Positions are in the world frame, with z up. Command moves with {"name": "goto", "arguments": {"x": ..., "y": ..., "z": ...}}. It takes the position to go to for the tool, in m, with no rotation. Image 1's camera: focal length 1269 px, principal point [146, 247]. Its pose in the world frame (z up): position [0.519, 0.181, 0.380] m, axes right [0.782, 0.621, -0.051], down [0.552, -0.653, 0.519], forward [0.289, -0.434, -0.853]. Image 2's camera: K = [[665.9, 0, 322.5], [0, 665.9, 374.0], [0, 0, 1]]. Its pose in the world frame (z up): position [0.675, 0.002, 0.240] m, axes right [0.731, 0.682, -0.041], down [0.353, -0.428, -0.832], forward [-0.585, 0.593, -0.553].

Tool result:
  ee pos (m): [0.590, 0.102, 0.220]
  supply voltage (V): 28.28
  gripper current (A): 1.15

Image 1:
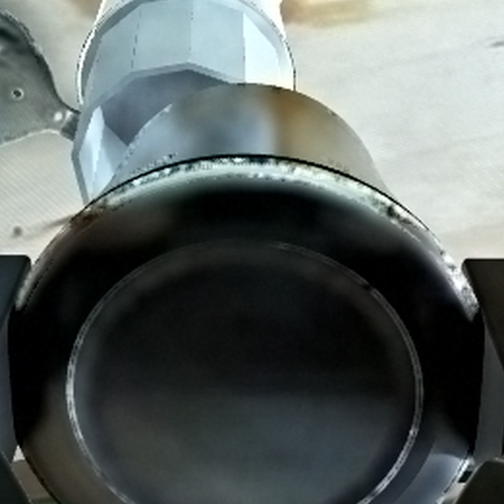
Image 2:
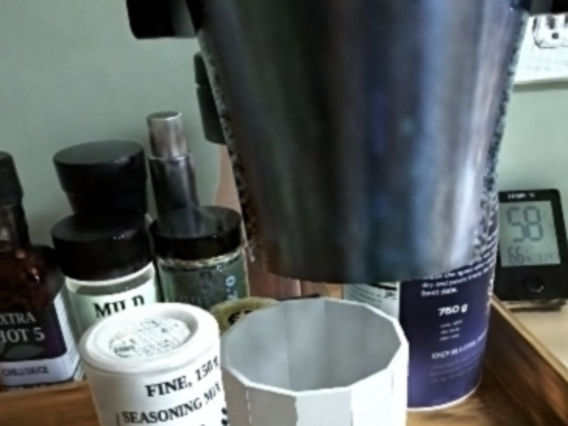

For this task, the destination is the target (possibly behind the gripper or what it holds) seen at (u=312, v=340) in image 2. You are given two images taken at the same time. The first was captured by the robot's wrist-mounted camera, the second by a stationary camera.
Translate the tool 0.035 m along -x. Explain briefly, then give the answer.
Now at [0.590, 0.102, 0.220]
Move by [-0.035, 0.000, 0.000]
x: 0.590 - 0.035 = 0.555
y: 0.102 + 0.000 = 0.102
z: 0.220 + 0.000 = 0.220
Final answer: {"name": "goto", "arguments": {"x": 0.555, "y": 0.102, "z": 0.220}}
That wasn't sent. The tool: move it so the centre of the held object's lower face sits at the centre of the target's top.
{"name": "goto", "arguments": {"x": 0.582, "y": 0.093, "z": 0.199}}
